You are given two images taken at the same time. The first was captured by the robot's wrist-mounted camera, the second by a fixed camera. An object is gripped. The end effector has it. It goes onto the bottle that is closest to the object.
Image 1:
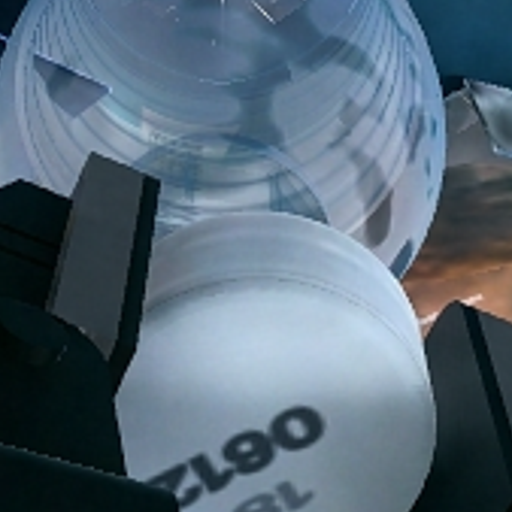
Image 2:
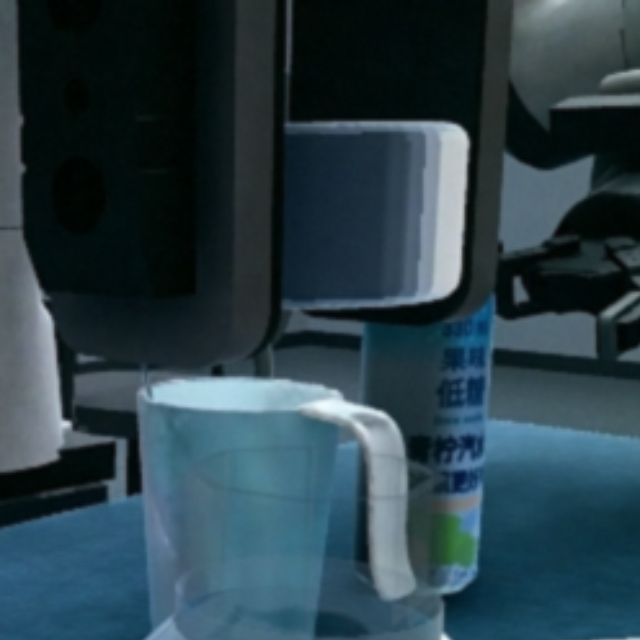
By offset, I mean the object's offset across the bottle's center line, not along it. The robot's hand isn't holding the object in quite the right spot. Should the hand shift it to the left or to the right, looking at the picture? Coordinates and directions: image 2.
It should shift it to the right.
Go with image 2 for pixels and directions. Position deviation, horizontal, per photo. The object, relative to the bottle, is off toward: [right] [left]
Left
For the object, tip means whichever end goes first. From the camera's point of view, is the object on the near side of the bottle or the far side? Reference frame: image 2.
The far side.
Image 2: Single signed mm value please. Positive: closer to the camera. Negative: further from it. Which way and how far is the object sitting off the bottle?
-4.7
